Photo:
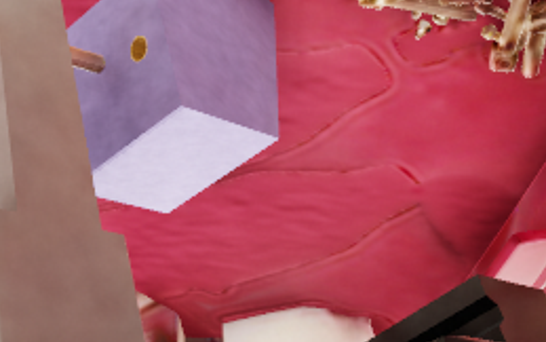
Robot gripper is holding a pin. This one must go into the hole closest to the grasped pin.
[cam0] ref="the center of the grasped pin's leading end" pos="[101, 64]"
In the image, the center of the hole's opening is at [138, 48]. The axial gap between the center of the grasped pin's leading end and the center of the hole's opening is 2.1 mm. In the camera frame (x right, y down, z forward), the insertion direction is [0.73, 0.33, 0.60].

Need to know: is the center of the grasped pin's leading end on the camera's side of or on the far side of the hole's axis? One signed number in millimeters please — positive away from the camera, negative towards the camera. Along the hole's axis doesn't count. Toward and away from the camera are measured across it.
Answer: 6

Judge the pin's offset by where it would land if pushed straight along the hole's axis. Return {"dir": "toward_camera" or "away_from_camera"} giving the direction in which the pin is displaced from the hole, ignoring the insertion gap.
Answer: {"dir": "away_from_camera"}

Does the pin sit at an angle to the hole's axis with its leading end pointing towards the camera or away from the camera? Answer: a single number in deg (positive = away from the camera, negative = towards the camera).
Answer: 4
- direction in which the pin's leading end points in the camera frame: [0.71, 0.26, 0.66]
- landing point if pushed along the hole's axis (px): [110, 67]
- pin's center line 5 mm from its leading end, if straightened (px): [80, 57]
